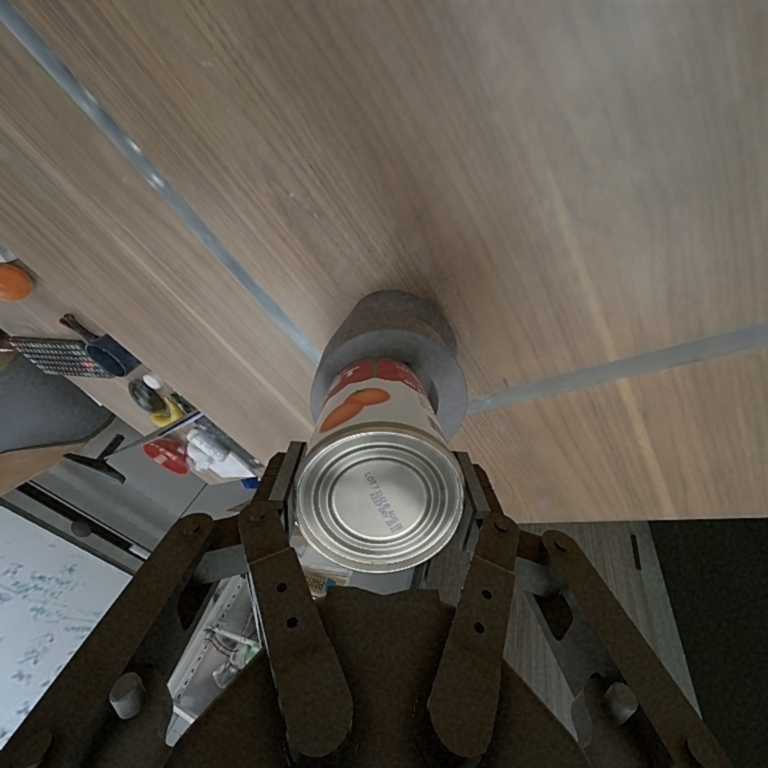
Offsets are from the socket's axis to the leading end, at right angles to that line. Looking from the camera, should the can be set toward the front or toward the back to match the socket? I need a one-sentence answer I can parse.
It should be set toward the back.
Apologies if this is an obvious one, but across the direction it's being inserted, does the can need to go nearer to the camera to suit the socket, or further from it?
further
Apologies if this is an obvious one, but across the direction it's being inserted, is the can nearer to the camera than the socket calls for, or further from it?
nearer
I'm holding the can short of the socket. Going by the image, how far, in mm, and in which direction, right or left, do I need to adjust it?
9 mm, right
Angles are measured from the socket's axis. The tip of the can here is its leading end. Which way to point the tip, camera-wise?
Toward the camera.
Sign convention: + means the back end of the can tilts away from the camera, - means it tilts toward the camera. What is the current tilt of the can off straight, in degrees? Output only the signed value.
-7
